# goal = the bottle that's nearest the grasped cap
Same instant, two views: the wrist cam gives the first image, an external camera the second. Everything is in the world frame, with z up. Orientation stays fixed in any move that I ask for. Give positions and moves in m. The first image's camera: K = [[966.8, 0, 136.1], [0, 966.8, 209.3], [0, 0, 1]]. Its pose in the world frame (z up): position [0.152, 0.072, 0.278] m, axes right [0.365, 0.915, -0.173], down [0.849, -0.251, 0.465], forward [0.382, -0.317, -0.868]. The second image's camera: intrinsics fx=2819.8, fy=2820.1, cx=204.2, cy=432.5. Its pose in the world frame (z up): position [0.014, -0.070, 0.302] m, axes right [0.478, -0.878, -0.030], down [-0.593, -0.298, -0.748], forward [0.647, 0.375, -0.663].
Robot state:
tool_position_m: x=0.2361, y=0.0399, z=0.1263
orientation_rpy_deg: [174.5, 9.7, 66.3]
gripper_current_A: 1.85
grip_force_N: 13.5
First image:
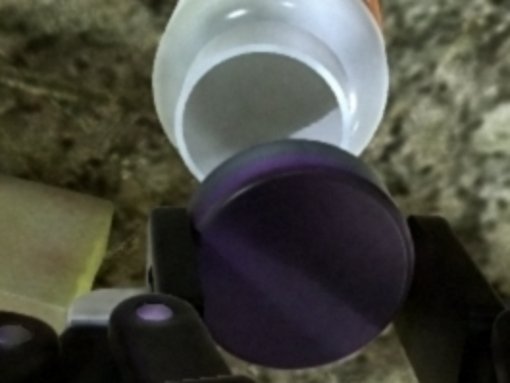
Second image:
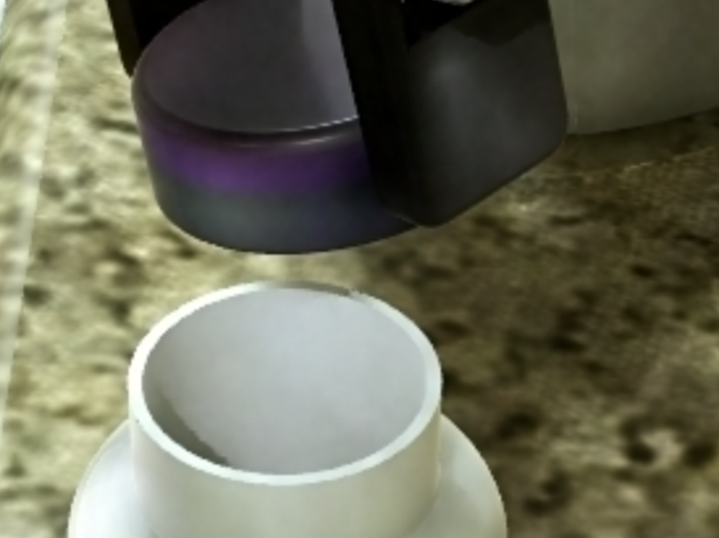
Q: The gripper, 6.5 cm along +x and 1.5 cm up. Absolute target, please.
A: x=0.3011, y=0.0399, z=0.1413

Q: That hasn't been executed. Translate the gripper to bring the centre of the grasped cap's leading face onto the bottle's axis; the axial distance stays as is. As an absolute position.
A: x=0.2216, y=0.0387, z=0.1263
